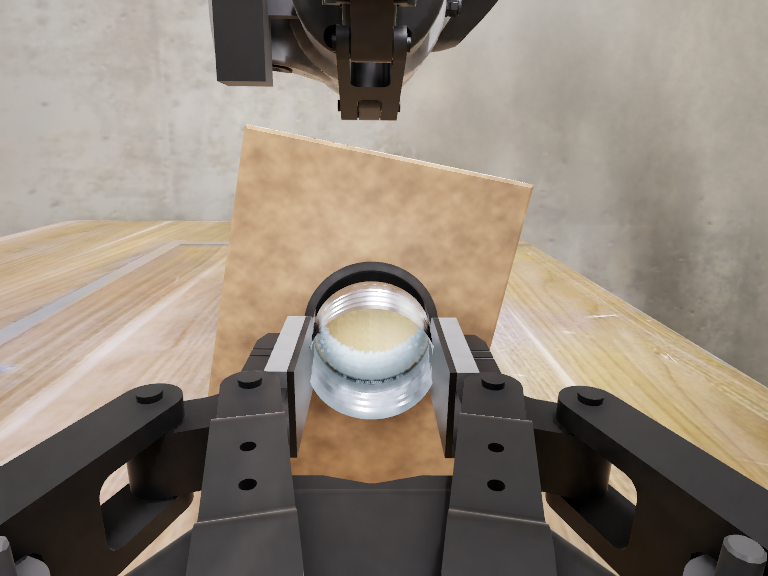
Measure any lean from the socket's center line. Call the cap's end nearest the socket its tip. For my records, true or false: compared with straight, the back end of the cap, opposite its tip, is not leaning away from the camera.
False
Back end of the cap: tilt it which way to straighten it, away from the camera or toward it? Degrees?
Toward the camera, 9°
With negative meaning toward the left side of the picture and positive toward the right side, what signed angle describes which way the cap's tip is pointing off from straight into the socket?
+2°
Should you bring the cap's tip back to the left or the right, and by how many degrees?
The left, 2°
